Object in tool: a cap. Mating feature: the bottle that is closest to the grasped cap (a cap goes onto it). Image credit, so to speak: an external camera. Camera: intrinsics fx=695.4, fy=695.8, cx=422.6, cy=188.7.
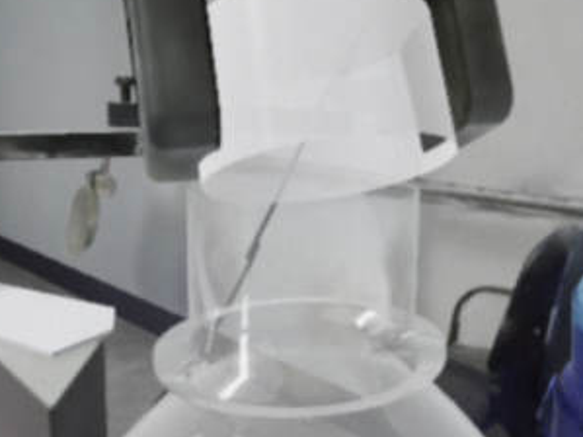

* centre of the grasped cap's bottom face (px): [333, 172]
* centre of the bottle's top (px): [304, 334]
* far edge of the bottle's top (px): [307, 293]
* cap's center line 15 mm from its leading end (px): [313, 53]
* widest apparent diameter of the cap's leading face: 259 px
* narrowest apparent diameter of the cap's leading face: 60 px
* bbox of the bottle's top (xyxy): [153, 293, 446, 396]
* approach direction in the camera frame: [-0.03, 0.99, 0.14]
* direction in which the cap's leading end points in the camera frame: [0.18, 0.97, -0.18]
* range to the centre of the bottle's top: 8.4 cm
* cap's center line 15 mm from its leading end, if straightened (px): [334, 41]
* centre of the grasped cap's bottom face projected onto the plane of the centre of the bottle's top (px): [331, 327]
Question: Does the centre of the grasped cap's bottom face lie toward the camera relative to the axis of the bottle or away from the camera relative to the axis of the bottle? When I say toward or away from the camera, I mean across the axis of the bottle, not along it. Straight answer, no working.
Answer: away
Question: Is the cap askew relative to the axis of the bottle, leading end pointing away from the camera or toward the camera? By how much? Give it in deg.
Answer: toward, 20°
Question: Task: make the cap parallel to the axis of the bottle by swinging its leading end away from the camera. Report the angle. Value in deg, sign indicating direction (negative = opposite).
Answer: +20
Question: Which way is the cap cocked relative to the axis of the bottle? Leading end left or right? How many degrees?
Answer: right, 10°
